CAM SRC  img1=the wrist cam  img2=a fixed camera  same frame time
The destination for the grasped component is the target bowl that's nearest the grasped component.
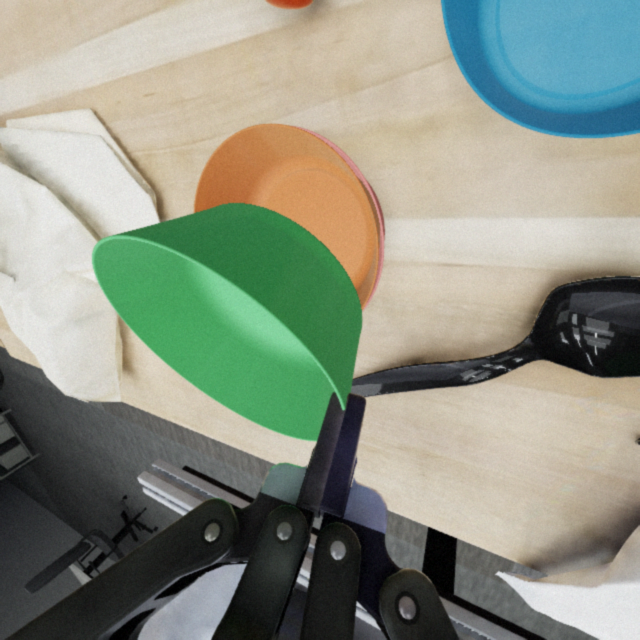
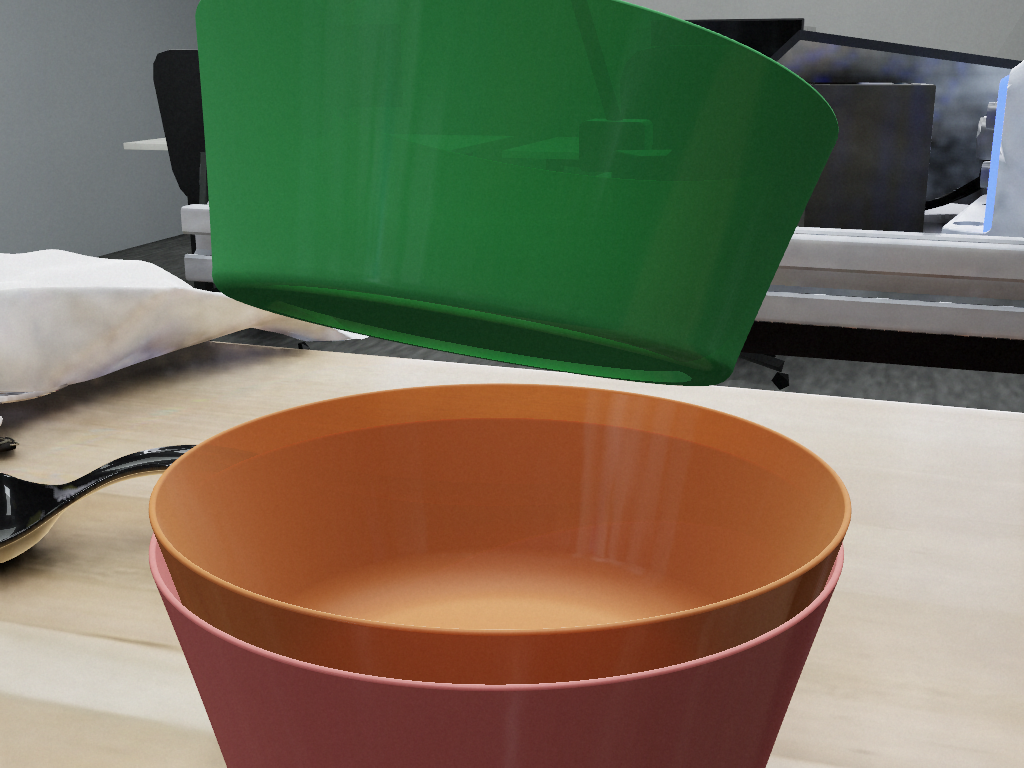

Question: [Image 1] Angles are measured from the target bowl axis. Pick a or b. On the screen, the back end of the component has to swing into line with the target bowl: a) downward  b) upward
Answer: b
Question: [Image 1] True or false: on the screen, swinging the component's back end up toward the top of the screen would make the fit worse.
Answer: False
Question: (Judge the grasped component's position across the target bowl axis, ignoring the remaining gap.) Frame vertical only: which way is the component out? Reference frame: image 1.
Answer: Toward the bottom
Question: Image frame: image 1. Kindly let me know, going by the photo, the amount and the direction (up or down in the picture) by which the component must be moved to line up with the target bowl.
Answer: Up, 20.4 mm
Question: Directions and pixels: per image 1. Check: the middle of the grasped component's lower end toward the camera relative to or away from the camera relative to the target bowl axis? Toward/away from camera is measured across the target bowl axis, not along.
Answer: toward
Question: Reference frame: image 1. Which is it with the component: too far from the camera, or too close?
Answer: Too close to the camera, 3.5 mm.
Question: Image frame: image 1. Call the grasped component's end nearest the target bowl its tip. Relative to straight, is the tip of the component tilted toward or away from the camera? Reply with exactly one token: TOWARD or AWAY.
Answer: TOWARD
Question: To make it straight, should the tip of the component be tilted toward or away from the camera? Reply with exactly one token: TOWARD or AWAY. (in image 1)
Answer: AWAY
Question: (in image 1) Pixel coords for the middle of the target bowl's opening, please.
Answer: [274, 249]
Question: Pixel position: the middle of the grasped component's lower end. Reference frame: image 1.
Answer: [276, 292]
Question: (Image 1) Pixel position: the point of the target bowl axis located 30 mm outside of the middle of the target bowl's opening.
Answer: [240, 263]
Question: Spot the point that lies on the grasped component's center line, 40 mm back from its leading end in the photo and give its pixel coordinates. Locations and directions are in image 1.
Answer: [227, 348]
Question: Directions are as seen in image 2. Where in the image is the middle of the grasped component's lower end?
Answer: [470, 342]
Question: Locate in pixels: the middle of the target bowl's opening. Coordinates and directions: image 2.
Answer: [500, 478]
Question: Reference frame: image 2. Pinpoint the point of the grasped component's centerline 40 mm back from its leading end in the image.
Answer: [509, 135]
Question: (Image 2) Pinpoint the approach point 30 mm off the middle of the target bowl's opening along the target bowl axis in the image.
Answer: [501, 312]
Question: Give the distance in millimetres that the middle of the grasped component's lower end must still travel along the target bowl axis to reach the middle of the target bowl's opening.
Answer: 19.8 mm
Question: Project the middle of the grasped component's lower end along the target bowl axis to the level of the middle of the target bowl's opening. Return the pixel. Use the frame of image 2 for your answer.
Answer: [471, 442]
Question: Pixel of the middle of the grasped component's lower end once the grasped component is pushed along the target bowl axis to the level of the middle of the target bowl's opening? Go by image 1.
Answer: [295, 280]
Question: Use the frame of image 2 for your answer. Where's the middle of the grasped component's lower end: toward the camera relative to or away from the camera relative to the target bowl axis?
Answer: away
